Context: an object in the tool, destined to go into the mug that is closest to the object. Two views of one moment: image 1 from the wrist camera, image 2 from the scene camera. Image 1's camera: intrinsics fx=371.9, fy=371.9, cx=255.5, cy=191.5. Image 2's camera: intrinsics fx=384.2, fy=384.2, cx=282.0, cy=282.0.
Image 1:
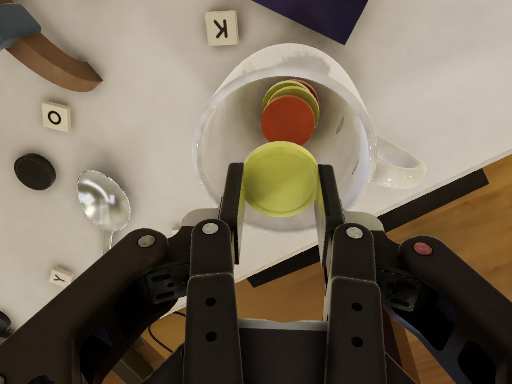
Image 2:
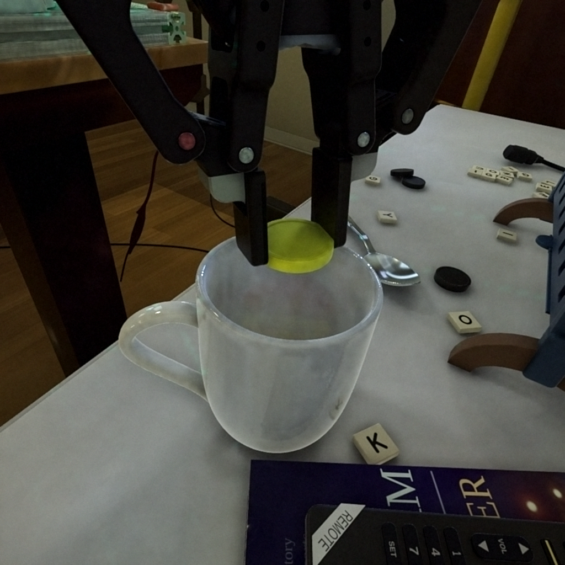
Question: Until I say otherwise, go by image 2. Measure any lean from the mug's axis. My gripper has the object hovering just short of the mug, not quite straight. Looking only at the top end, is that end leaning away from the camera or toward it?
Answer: Toward the camera.
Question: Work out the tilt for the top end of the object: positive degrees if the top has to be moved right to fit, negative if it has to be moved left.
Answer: +3°
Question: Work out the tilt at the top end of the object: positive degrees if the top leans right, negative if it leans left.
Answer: -3°
